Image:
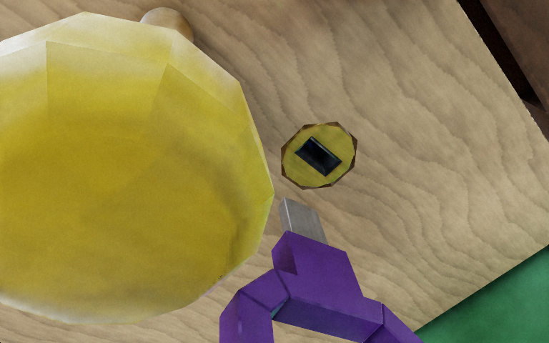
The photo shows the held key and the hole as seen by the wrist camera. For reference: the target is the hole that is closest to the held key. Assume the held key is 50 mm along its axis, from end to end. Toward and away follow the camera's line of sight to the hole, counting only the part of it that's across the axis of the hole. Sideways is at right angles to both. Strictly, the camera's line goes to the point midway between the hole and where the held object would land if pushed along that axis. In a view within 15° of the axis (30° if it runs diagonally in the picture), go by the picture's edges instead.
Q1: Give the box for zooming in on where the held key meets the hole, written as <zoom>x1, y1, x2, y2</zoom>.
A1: <zoom>160, 30, 440, 310</zoom>
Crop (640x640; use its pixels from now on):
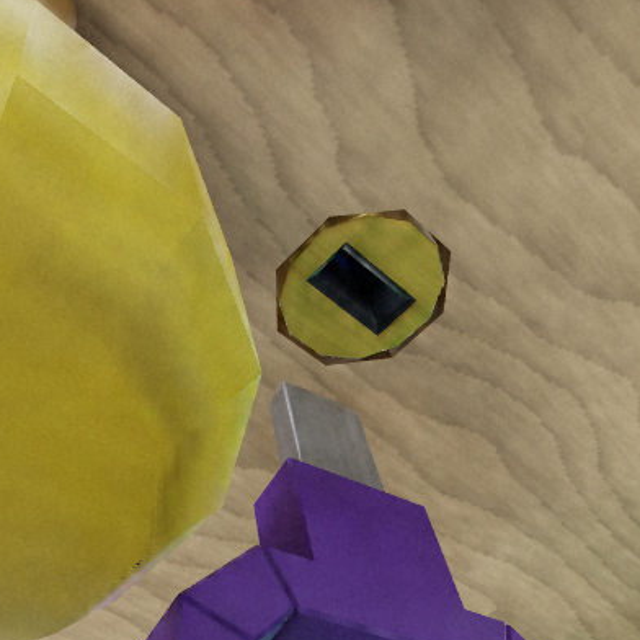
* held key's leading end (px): [310, 396]
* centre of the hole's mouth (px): [361, 291]
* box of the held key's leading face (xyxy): [268, 373, 351, 419]
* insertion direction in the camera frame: [-0.17, -0.57, 0.81]
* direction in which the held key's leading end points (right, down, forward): [-0.12, -0.53, 0.84]
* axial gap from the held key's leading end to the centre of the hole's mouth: 0.0107 m
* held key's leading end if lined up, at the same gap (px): [390, 350]
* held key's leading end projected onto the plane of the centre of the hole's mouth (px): [289, 334]
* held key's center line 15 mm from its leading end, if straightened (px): [348, 508]

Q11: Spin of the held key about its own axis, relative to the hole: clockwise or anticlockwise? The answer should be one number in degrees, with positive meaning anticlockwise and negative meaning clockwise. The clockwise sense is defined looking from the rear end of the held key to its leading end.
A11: +15

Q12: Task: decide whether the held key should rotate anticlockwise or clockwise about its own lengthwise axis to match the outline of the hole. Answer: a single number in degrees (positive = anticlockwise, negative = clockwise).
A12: -15

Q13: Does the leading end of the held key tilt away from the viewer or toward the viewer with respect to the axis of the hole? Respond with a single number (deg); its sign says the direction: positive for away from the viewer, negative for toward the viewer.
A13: +4

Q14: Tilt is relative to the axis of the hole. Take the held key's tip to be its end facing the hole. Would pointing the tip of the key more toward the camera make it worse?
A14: No

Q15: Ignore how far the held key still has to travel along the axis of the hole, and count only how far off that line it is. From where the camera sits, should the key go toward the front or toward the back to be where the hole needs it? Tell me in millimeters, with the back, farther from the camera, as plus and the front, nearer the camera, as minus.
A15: -1.7 mm

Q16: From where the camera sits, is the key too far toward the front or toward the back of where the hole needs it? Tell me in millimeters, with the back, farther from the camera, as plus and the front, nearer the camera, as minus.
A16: +1.7 mm
